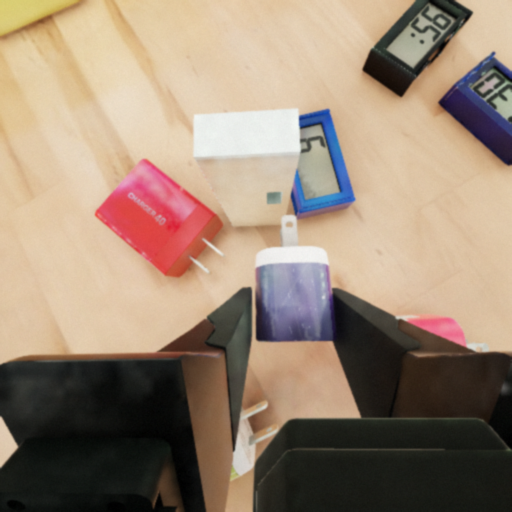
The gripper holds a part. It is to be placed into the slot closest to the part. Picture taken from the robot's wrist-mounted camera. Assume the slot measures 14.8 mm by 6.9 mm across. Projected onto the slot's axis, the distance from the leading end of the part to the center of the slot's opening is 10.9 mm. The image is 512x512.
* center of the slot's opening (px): (274, 198)
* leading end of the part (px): (287, 221)
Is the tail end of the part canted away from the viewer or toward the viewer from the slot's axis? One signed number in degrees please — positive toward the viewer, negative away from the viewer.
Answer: +9.9
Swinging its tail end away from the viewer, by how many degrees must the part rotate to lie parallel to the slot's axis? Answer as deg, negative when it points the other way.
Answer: +9.9
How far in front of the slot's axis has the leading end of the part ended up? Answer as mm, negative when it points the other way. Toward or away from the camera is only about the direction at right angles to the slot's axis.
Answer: -1.7
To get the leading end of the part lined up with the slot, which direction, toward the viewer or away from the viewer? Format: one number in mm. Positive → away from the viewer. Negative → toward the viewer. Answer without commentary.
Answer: -1.7
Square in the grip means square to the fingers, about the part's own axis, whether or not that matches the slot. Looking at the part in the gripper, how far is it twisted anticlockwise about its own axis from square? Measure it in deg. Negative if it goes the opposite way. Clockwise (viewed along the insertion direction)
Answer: -0.3
